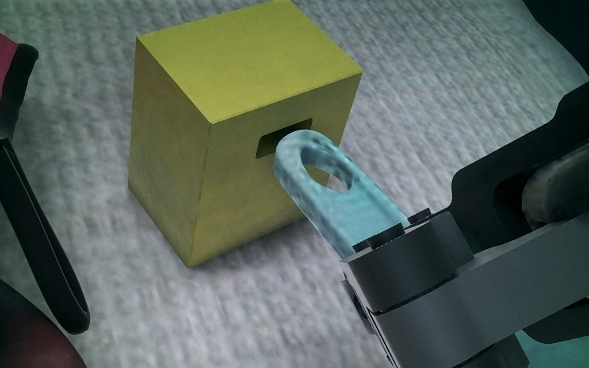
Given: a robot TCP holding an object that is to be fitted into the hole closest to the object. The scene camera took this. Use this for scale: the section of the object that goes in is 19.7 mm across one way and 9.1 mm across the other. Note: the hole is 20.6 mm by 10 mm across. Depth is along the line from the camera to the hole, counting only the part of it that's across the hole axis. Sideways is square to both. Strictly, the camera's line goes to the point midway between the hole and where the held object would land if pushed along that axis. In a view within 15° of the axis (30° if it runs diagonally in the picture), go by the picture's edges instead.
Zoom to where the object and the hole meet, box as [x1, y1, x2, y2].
[140, 60, 380, 300]
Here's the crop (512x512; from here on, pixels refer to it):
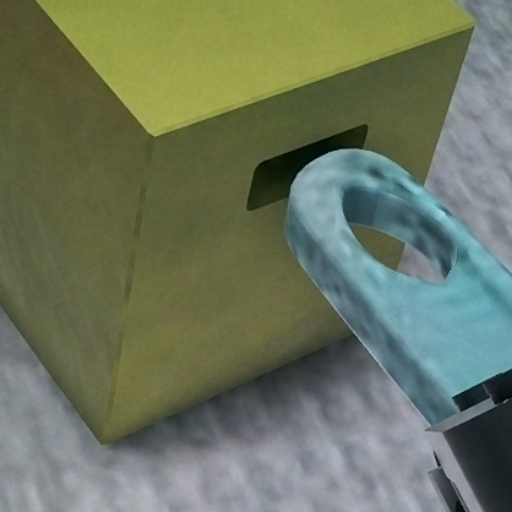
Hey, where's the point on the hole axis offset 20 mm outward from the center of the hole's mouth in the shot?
[390, 258]
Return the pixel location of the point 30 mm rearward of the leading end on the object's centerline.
[449, 318]
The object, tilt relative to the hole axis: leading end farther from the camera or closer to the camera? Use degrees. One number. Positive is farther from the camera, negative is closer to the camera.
1
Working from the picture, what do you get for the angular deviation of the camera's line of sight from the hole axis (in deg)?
59°
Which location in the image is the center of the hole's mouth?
[308, 167]
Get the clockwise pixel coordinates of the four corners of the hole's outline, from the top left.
[255, 164], [370, 121], [356, 170], [244, 213]
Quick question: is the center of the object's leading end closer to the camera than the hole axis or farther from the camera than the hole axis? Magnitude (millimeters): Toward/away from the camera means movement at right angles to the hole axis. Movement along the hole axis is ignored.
closer, 7.3 mm
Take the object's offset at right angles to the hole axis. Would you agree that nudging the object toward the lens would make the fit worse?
Yes
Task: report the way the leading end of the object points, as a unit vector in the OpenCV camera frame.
[-0.58, -0.66, 0.49]
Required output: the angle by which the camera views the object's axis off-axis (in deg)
58°
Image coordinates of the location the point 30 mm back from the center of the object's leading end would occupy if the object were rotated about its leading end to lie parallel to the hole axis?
[450, 319]
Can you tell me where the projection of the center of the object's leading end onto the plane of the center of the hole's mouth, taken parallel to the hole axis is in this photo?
[292, 145]
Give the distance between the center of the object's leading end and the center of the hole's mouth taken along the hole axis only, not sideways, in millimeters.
6.3 mm
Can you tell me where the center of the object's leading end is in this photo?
[317, 173]
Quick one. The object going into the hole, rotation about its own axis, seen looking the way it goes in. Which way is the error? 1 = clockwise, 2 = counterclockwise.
2
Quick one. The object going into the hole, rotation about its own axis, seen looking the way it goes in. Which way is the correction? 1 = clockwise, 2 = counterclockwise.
1
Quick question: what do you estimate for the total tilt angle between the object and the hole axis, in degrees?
1°
